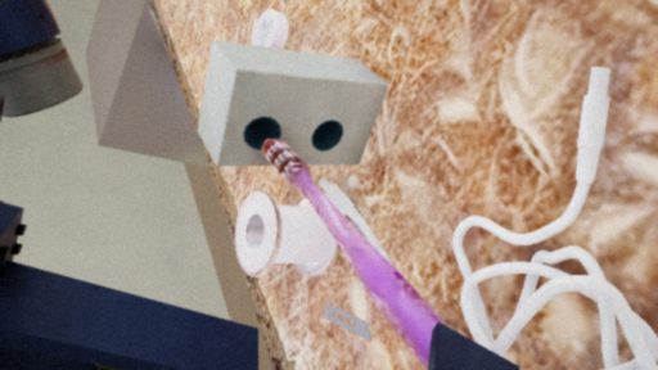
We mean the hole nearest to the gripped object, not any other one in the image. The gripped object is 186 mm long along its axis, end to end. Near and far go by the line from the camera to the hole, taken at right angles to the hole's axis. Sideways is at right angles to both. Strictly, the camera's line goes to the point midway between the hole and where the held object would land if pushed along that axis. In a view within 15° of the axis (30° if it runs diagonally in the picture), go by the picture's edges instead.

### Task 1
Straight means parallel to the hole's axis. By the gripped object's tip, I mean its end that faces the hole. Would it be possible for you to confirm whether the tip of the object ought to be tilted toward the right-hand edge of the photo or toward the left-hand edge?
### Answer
It ought to be tilted toward the right-hand edge.
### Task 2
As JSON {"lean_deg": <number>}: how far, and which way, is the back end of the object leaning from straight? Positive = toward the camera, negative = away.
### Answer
{"lean_deg": -2}
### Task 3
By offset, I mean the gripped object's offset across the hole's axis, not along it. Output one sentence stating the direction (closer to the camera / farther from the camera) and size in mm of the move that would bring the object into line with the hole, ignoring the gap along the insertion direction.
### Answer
Move it 4.8 mm closer to the camera.
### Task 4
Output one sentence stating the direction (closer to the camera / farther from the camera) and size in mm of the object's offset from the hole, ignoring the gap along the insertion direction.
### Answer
The object is 4.8 mm farther from the camera.
